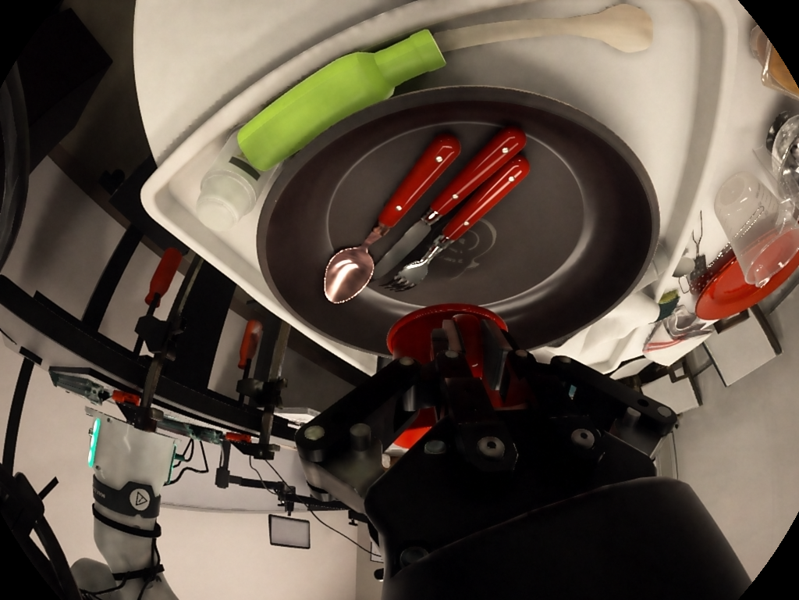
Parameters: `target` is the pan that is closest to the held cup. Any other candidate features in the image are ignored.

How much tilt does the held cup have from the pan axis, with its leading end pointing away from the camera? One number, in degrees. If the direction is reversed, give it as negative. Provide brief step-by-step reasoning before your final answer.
Leading end at (447, 338)
10 mm back along its center line: (448, 349)
If it were straight, that would be at (448, 350)
The difference has a component of 0.6 px nearer to the camera
At about 0.51 px/mm, that's 0.6 / 0.51 = 1.2 mm
Its tail end leans asin(1.2 / 10) = 7° that way, so its leading end points further from the camera
So: 7
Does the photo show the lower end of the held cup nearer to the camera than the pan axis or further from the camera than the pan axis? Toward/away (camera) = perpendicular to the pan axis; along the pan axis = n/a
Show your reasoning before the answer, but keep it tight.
Leading end at (447, 338), pan at (464, 292)
Gap along the axis ≈ 31.1 mm
Pushed straight in, it lands at (445, 303)
Its miss has a component of 9.2 px further from the camera
Scale that way ≈ 0.67 px/mm
Offset = 9.2 / 0.67 = 13.7 mm
So: Further
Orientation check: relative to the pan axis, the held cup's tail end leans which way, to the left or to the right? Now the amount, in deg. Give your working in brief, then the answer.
Leading end at (447, 338)
10 mm back along its center line: (448, 349)
If it were straight, that would be at (448, 350)
The difference has a component of 0.3 px to the right
At about 1.33 px/mm, that's 0.3 / 1.33 = 0.2 mm
Its tail end leans asin(0.2 / 10) = 1° that way, so its leading end points to the left
So: Right, 1 deg
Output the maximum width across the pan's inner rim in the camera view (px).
384 px
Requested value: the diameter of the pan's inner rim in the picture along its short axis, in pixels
256 px
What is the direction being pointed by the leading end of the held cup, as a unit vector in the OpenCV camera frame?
[0.03, -0.78, 0.62]
